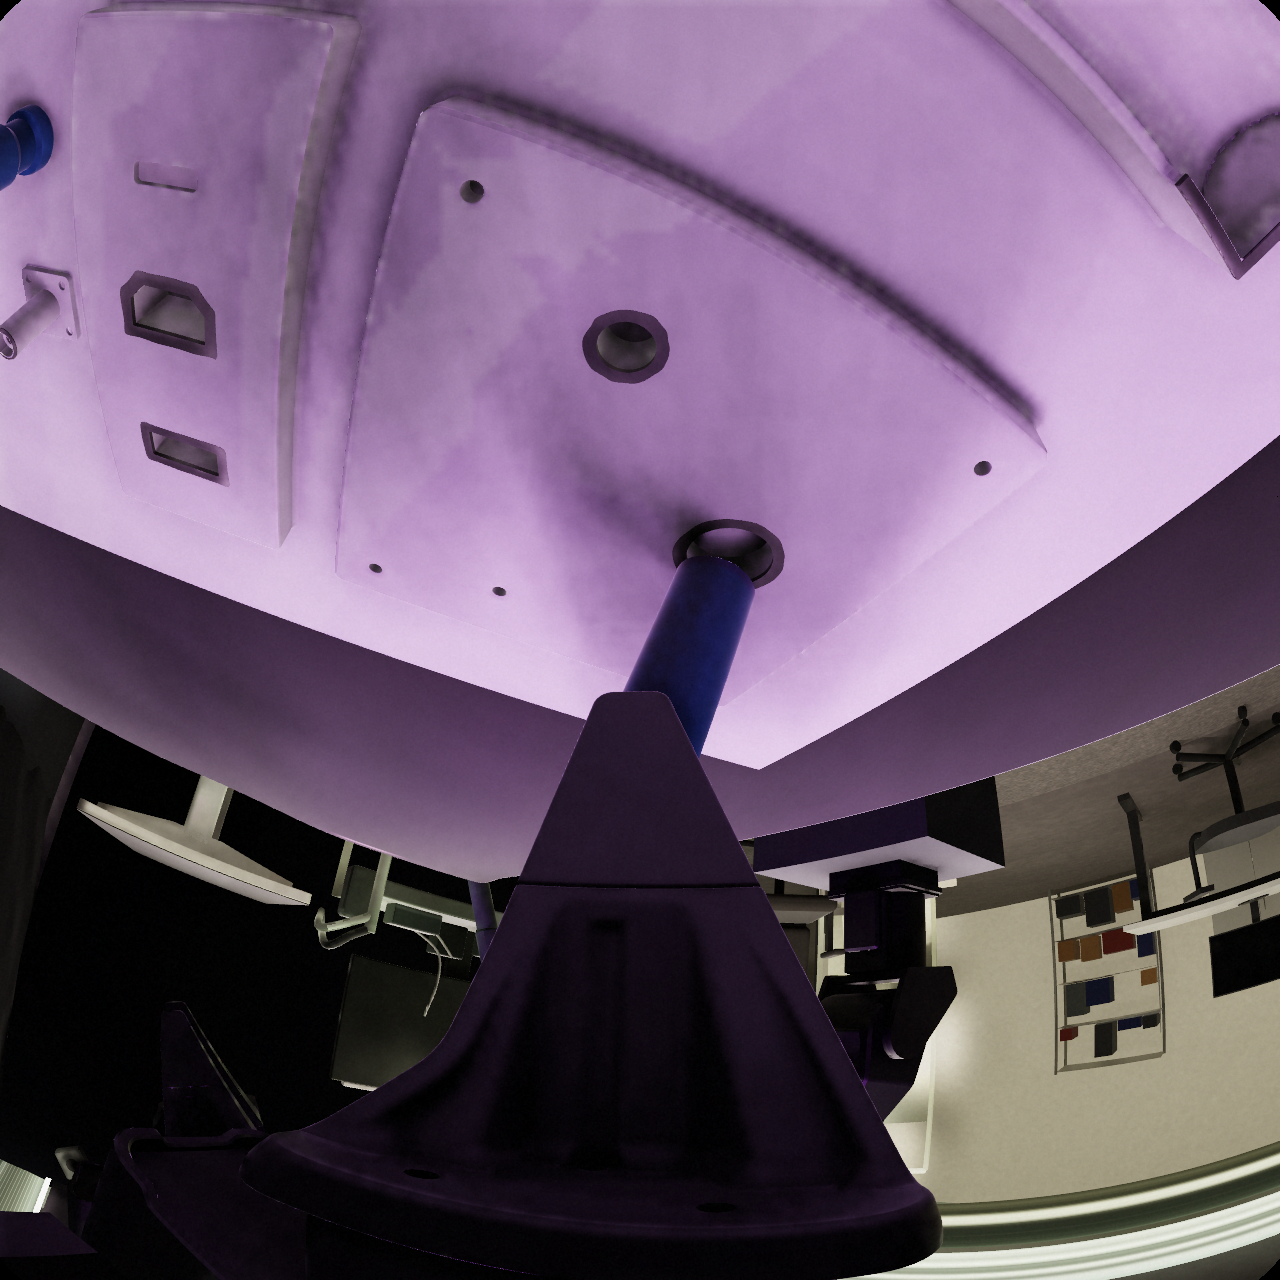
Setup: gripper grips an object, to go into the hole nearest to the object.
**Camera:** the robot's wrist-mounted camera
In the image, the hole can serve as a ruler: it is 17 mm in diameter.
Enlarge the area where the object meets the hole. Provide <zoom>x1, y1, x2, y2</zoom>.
<zoom>590, 480, 840, 730</zoom>
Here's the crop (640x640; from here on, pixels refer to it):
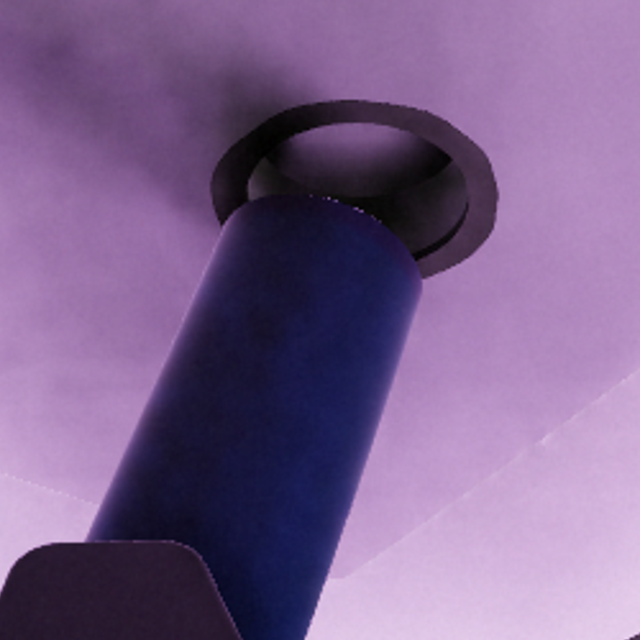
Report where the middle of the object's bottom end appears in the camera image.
(322, 264)
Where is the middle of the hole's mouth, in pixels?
(358, 200)
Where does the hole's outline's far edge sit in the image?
(355, 271)
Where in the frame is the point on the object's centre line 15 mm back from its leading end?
(262, 417)
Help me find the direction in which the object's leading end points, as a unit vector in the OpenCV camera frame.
[0.35, -0.78, 0.52]
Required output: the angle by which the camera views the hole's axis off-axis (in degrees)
48.5
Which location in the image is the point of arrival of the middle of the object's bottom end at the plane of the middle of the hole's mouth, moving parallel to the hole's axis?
(323, 221)
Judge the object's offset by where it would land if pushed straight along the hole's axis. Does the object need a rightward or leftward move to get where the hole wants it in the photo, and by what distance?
Rightward, 2.7 mm
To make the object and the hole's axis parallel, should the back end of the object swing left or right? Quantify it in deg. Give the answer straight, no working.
14.7° right
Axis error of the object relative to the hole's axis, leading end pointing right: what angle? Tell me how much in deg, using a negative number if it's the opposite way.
14.7
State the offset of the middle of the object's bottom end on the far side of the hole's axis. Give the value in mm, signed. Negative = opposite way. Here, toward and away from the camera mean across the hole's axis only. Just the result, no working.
2.5
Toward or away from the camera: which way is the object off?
Away from the camera
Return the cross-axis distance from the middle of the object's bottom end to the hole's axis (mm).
3.7
